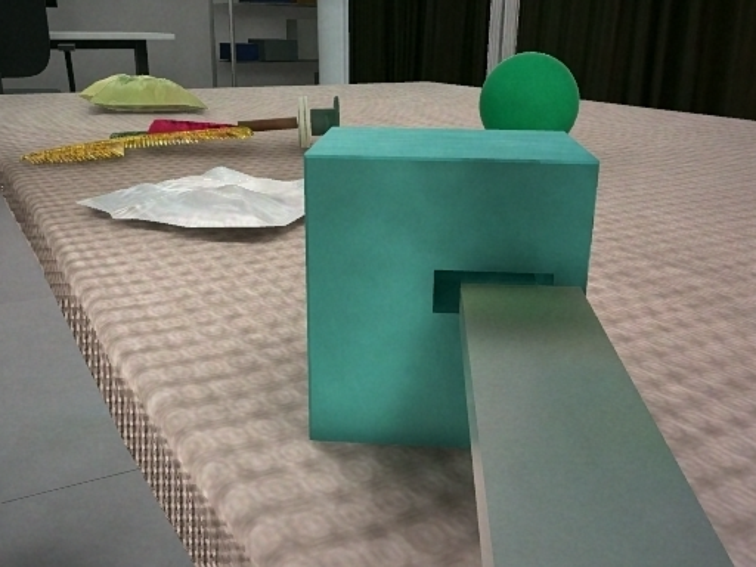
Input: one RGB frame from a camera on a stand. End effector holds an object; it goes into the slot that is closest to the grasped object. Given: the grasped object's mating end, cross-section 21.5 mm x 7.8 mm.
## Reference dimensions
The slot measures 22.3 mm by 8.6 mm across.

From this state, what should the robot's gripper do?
Move the object 4.2 mm left and 1.8 mm toward the camera. Then push it straight in.
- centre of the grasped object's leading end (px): [518, 304]
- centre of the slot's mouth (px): [492, 293]
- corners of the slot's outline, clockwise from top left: [433, 269], [554, 273], [550, 316], [432, 312]
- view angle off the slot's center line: 20 degrees
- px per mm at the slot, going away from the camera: 5.0
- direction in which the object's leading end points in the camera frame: [0.07, -0.32, 0.94]
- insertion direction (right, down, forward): [0.07, -0.32, 0.94]
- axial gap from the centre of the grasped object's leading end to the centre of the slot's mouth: 4.2 mm
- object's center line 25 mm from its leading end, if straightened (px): [535, 361]
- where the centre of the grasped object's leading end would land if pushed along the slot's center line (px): [516, 296]
